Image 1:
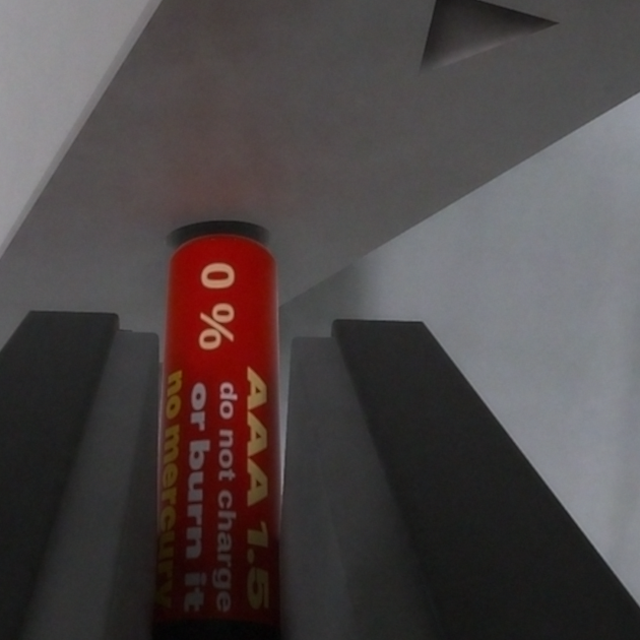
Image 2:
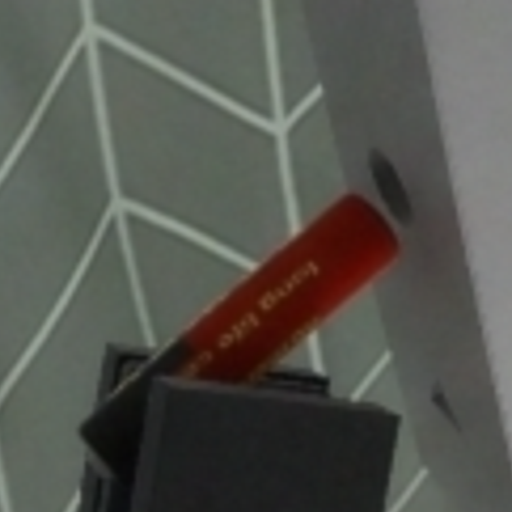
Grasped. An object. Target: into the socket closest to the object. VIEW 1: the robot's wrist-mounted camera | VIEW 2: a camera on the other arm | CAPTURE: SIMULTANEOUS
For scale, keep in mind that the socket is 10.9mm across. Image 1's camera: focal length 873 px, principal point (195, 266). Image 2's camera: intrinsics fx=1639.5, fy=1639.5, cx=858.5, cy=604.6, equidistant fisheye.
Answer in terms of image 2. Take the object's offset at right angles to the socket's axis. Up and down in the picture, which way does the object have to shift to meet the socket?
Up
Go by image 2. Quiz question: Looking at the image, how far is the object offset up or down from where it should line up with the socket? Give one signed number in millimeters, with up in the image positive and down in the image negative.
-2.8 mm
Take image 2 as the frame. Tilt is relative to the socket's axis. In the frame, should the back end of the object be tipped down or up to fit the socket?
up
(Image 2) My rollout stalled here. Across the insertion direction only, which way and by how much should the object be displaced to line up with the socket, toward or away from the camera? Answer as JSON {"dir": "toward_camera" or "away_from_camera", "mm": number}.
{"dir": "toward_camera", "mm": 1.1}
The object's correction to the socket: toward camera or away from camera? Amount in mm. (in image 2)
Toward camera, 1.1 mm.
